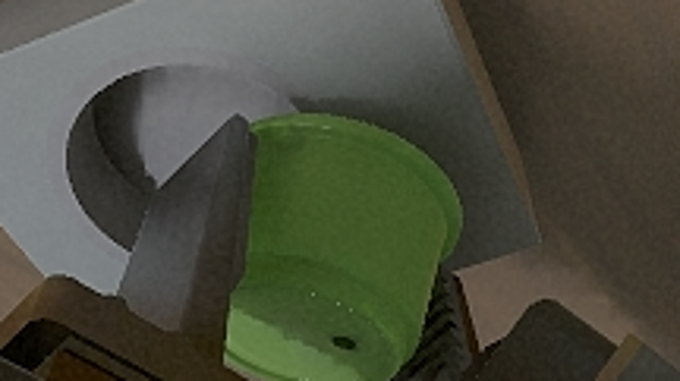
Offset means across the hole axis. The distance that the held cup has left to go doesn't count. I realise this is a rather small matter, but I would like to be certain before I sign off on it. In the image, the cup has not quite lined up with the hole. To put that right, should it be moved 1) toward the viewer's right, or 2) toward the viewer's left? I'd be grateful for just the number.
2

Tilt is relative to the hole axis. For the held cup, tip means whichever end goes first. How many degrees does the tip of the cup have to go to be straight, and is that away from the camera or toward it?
15.5°, away from the camera

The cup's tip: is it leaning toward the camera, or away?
toward

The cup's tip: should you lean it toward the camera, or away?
away

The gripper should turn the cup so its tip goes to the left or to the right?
So the tip goes to the left.

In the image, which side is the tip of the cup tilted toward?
Right
